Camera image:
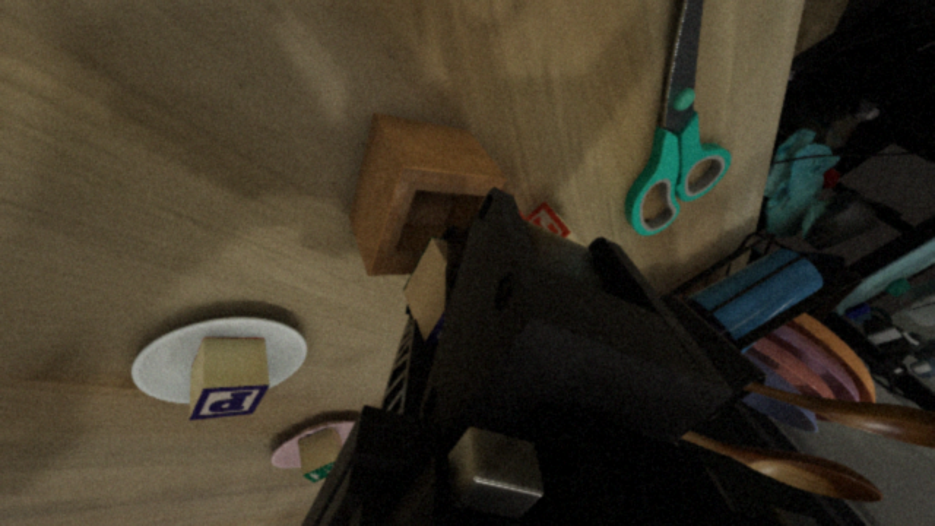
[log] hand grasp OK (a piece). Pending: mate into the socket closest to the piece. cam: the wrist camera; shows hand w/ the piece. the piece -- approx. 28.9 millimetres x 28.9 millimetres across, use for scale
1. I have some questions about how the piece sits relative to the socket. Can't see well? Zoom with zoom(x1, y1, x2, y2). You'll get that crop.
zoom(330, 160, 520, 350)
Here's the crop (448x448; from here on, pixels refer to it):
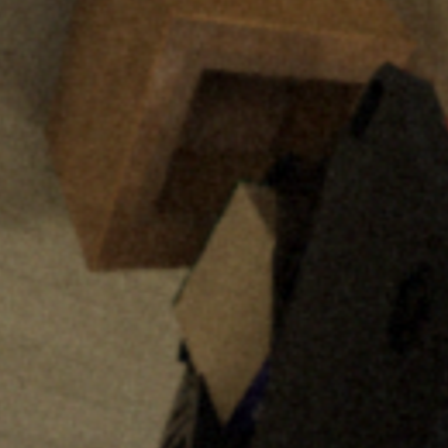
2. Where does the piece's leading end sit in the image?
[272, 256]
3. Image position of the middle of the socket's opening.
[257, 148]
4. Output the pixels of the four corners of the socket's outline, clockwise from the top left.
[202, 68], [365, 83], [301, 212], [151, 213]
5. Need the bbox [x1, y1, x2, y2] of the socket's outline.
[151, 68, 365, 213]
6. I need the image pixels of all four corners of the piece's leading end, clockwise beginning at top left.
[238, 177], [373, 207], [301, 321], [170, 306]
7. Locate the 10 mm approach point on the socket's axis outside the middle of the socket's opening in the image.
[278, 187]
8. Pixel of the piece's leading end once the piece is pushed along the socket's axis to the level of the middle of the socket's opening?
[254, 220]
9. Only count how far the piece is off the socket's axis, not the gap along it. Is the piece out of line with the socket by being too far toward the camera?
No
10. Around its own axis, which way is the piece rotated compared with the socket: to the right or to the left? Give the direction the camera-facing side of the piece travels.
right
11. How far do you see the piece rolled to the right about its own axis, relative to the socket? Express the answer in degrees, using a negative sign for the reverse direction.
10
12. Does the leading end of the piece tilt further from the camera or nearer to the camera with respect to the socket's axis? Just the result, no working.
further
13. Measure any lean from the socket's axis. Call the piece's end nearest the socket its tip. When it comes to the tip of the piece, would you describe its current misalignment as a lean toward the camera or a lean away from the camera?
Away
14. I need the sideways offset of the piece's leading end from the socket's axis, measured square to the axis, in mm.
18 mm
